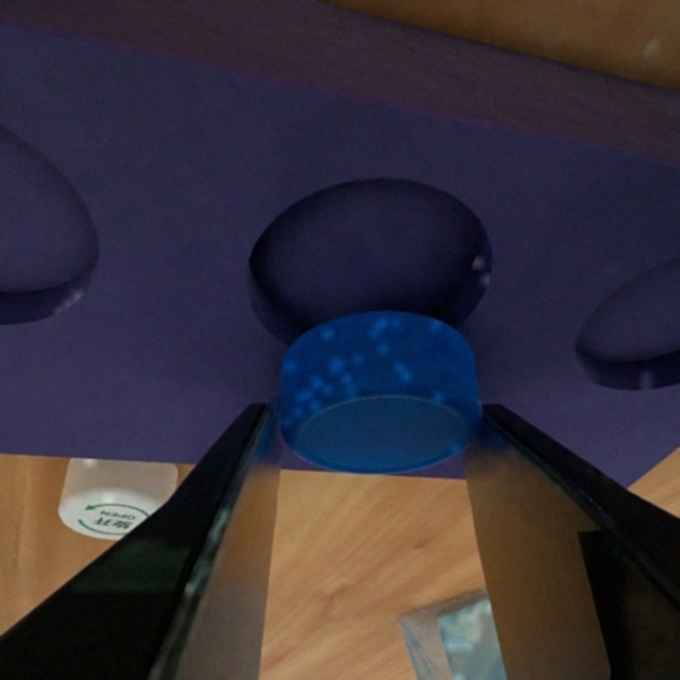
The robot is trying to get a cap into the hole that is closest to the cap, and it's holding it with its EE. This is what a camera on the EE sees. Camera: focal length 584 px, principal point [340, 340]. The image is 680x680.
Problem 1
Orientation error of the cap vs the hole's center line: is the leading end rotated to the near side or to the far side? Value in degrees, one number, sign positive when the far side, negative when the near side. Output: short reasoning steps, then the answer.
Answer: If it were straight, the cap would be seen about 52° from end-on
It's seen about 57° from end-on
Its back end leans 57 - 52 = 5° to the far side, so its leading end points to the near side
=> -5
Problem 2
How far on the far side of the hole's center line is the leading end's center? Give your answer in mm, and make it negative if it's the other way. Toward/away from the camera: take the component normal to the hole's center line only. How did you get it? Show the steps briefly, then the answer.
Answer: Leading end at [376, 370], hole at [369, 284]
Gap along the axis ≈ 5.5 mm
Pushed straight in, it lands at [372, 344]
Its miss has a component of 59.5 px to the far side
Scale that way ≈ 4.36 px/mm
Offset = 59.5 / 4.36 = 13.6 mm
=> 13.6
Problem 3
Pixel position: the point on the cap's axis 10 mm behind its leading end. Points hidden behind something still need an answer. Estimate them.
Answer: [380, 426]
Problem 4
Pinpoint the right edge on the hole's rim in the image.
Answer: [492, 264]
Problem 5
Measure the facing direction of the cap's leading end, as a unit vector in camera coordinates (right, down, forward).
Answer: [-0.02, -0.81, 0.59]
